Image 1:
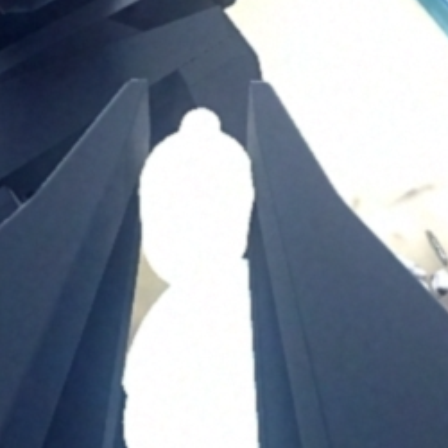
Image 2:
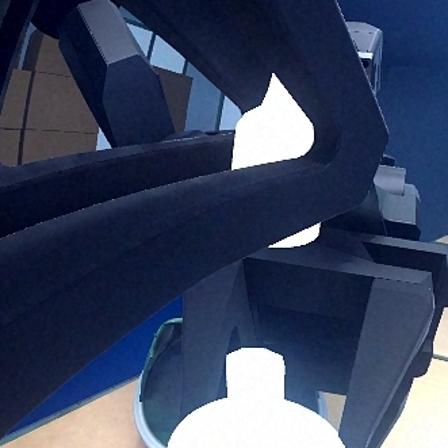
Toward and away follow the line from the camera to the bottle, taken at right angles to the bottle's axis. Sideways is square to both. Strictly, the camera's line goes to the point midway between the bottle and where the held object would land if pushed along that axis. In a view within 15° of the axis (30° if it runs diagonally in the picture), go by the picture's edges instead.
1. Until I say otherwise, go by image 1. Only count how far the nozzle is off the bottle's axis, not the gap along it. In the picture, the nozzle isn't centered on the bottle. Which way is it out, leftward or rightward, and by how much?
Rightward, 3 mm

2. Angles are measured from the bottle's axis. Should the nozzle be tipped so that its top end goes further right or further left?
left

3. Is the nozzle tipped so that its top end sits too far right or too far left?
right

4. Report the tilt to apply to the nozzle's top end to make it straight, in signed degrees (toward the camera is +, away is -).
-13.1°

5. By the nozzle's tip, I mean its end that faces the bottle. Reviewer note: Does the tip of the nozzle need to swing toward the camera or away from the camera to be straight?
The tip needs to swing 13.1° toward the camera.
